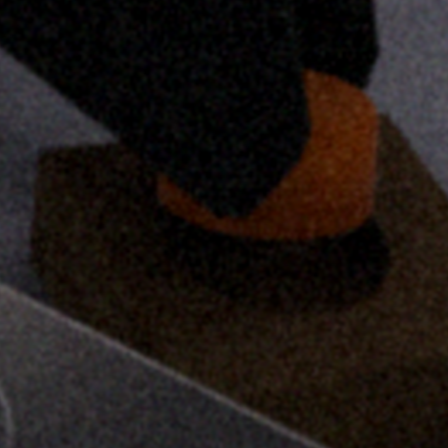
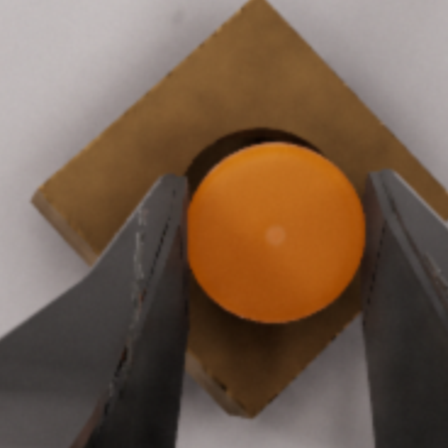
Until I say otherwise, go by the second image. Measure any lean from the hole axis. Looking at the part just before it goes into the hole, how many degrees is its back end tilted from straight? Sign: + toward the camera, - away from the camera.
+16°
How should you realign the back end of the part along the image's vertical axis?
Tilt it up
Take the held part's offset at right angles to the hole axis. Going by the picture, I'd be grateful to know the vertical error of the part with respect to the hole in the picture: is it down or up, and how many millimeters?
Down, 1.7 mm
